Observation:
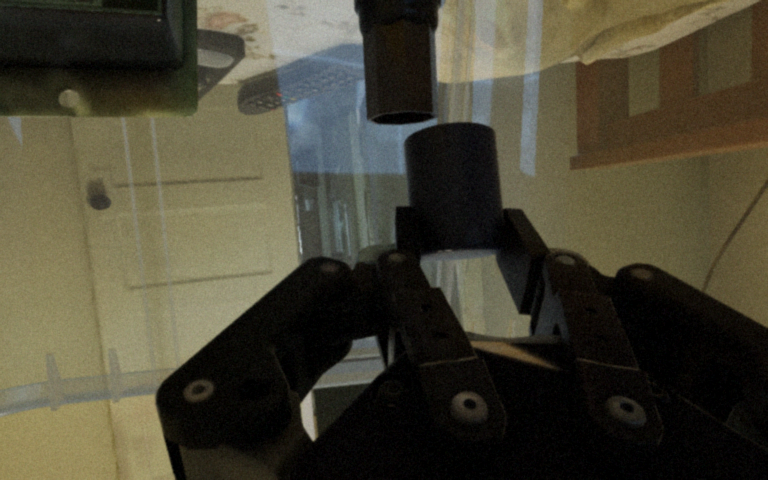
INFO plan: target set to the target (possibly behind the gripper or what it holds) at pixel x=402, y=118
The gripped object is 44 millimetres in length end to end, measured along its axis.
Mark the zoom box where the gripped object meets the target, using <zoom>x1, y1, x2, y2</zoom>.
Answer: <zoom>250, 0, 570, 320</zoom>
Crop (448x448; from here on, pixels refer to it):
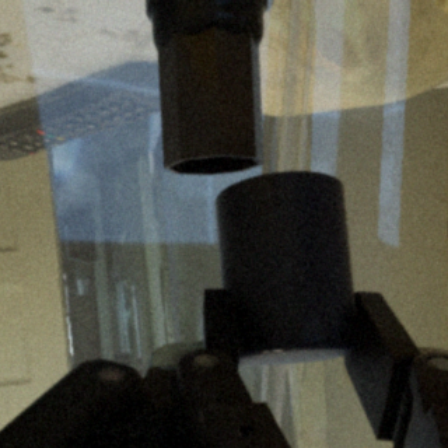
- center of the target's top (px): (214, 166)
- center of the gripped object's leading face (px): (278, 196)
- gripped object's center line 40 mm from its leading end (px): (291, 342)
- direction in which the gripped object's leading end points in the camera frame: [-0.06, -0.99, 0.16]
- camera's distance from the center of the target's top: 19.2 cm
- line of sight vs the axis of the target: 79°
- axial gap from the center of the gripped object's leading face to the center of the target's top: 11.5 mm
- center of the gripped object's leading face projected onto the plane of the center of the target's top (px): (276, 153)

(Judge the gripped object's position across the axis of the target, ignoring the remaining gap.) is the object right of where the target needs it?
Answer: yes

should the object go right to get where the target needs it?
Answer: no

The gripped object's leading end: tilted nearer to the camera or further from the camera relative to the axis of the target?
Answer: further

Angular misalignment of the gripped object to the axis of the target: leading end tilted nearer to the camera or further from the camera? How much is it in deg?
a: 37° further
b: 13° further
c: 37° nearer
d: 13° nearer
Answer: b

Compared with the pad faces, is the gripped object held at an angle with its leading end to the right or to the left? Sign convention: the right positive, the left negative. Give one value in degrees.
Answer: -5

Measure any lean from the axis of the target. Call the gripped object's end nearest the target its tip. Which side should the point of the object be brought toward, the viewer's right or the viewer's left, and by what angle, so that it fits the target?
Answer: The viewer's right, 2°

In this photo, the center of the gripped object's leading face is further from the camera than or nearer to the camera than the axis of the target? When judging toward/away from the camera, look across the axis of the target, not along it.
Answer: nearer

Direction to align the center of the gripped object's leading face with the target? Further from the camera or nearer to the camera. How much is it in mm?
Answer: further, 10.7 mm
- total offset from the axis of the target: 20.5 mm
